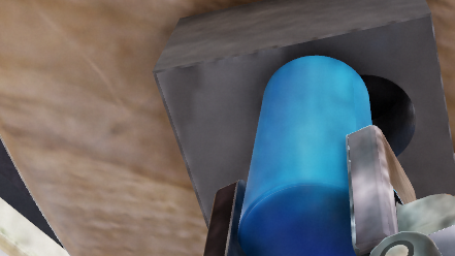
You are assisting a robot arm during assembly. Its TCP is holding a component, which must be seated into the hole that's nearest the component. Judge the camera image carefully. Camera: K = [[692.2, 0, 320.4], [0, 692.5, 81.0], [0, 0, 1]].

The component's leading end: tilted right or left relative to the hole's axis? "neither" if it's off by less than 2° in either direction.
neither

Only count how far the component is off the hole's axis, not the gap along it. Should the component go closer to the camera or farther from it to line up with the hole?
Farther

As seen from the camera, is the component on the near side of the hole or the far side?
near

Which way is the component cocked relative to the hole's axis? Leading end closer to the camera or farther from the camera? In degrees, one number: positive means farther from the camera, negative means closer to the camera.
-1
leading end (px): (316, 103)
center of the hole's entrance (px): (363, 123)
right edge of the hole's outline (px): (416, 119)
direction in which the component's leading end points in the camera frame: [0.01, -0.44, 0.90]
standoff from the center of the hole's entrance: 2 mm
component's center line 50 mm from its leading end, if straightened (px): (317, 209)
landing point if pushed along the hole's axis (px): (316, 99)
